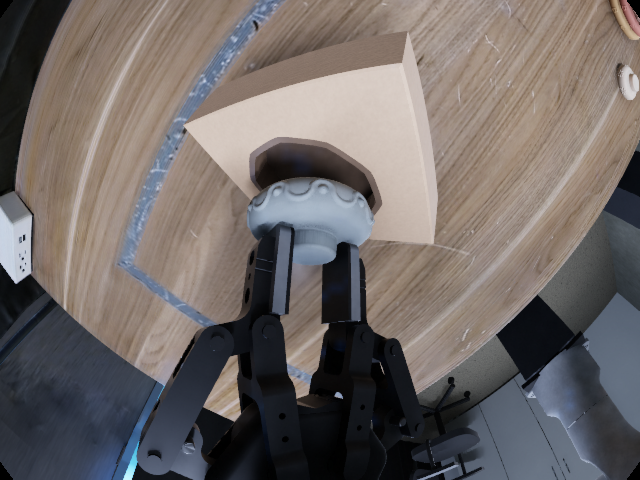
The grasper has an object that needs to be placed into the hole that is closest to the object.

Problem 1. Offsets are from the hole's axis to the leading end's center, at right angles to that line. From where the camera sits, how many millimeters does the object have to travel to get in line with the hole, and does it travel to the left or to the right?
2.9 mm, to the left

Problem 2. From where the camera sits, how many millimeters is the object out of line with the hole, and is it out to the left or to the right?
2.9 mm, to the right

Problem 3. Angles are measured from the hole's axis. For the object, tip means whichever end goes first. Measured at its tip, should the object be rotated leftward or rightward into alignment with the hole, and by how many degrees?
Rightward, 16°

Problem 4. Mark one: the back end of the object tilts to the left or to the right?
right
